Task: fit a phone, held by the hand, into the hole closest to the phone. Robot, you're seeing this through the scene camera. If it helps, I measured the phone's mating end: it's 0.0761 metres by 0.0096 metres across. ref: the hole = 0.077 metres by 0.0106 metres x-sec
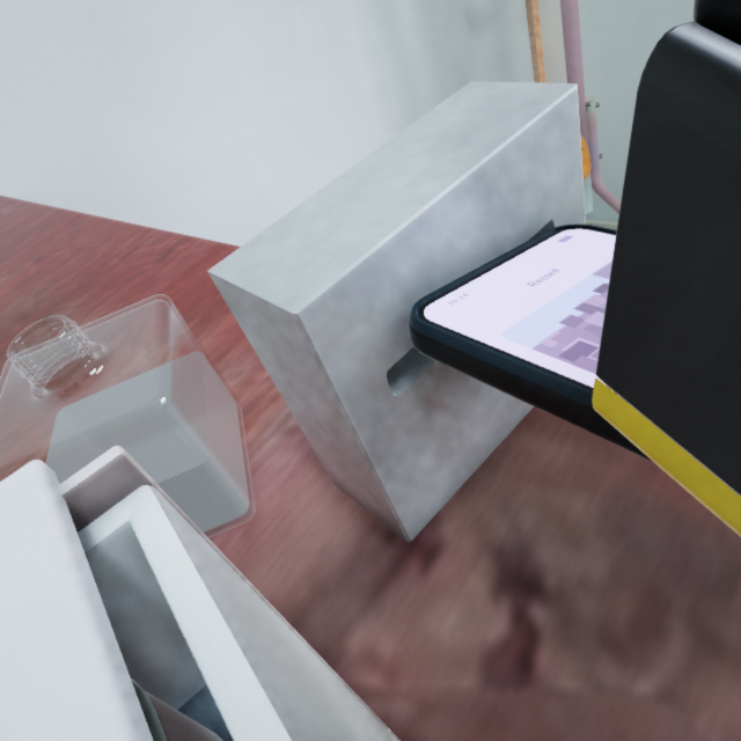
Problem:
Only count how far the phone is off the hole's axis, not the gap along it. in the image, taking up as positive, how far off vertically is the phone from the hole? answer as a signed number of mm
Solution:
+9 mm

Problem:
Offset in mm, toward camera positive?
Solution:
3 mm

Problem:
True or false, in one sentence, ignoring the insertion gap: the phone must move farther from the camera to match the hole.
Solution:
True, it must move farther from the camera.

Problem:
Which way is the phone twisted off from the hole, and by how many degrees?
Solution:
Clockwise, 14°

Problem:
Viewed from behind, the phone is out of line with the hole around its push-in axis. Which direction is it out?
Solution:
Clockwise

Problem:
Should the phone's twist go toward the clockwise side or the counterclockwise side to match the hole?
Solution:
counterclockwise
